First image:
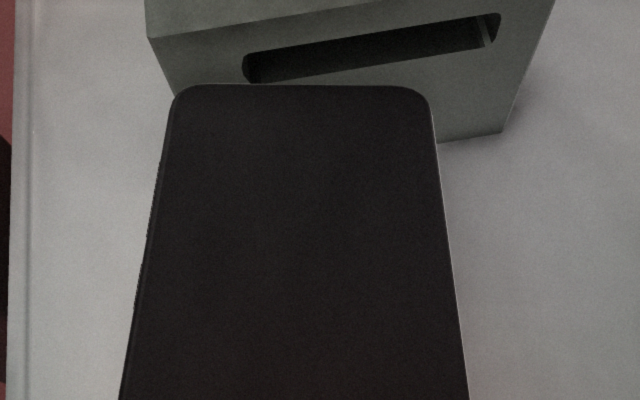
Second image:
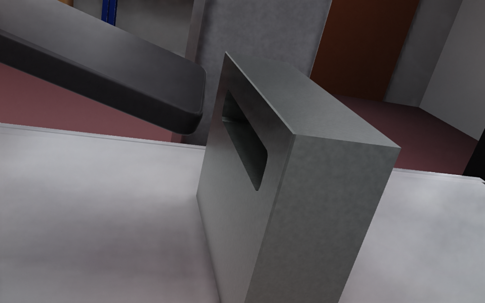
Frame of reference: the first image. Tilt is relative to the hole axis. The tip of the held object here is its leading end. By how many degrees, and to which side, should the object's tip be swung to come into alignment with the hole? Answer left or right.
6.9 degrees, left
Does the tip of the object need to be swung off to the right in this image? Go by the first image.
No.
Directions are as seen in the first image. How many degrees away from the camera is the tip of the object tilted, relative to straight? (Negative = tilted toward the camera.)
13.8°
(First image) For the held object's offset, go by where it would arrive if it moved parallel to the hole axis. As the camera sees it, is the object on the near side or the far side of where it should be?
the near side
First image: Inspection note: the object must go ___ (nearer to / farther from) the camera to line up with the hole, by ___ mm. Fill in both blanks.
Farther from, 7.2 mm
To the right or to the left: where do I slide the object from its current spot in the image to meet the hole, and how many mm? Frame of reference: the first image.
To the right, 23.3 mm
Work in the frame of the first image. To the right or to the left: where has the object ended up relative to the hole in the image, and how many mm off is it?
To the left, 23.3 mm
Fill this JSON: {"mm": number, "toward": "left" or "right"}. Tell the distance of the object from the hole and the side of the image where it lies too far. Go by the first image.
{"mm": 23.3, "toward": "left"}
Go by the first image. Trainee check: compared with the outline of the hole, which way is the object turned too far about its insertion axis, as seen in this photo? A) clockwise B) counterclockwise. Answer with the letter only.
A
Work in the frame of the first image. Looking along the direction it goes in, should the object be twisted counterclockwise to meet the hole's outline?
Yes.
